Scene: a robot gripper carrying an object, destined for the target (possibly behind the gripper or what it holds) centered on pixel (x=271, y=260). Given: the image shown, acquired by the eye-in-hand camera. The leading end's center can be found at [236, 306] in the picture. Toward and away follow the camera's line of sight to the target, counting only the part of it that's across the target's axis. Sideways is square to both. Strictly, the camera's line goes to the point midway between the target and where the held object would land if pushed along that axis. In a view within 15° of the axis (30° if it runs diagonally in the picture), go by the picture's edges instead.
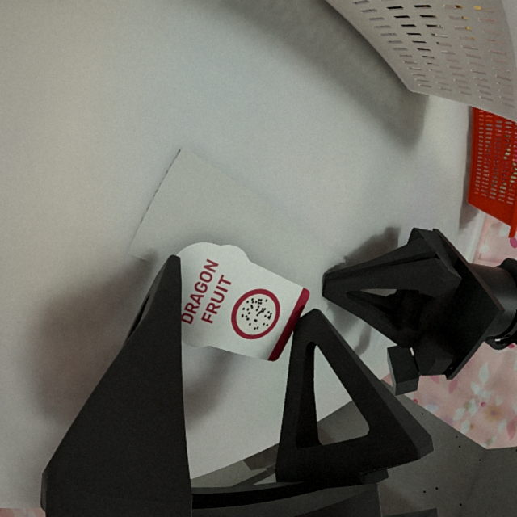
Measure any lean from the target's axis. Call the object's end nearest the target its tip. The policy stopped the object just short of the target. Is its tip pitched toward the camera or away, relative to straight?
Its tip is pitched away from the camera.
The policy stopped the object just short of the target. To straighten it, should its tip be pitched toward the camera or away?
Its tip should be pitched toward the camera.
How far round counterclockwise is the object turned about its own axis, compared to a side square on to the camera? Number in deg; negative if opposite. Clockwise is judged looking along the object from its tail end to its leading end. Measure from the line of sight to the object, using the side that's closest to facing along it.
19
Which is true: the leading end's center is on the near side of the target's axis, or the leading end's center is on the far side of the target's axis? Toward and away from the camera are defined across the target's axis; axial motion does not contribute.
Near side
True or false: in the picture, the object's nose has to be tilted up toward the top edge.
True
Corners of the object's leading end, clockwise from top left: [185, 230], [311, 291], [276, 362], [144, 322]
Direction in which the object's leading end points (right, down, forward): [-0.42, -0.16, 0.89]
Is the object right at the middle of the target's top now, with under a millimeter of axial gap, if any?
No
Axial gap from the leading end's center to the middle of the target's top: 20.0 mm
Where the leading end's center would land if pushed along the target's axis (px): [215, 286]
